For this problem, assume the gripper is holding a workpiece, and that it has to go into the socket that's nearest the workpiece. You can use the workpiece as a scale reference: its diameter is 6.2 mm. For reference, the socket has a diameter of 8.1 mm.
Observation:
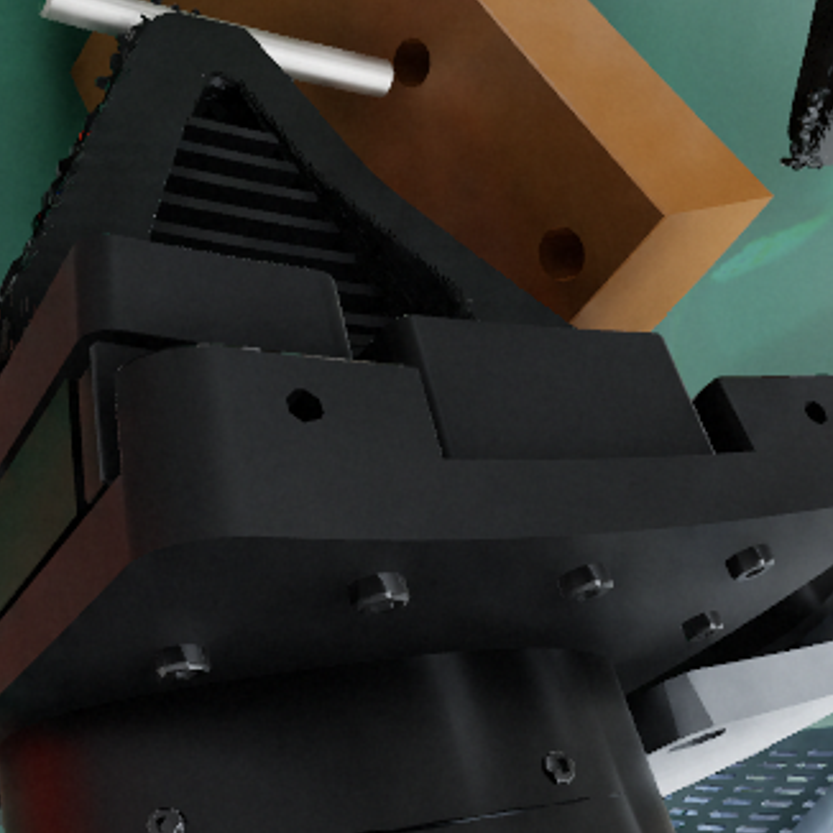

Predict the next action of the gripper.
Tilt the workpiece's back end 8° toward the bottom of the picture and 16° nearer to the camera, pivoting on its leading end. Shift the workpiece 2.8 mm toward the top of the picture and 1.9 mm nearer to the camera. Then push it straight in.
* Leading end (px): (385, 79)
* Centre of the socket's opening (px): (411, 62)
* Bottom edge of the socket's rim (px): (410, 88)
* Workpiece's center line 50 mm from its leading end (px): (77, 4)
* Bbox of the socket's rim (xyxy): [393, 38, 430, 87]
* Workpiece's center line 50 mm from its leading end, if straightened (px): (111, 58)
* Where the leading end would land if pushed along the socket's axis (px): (402, 79)
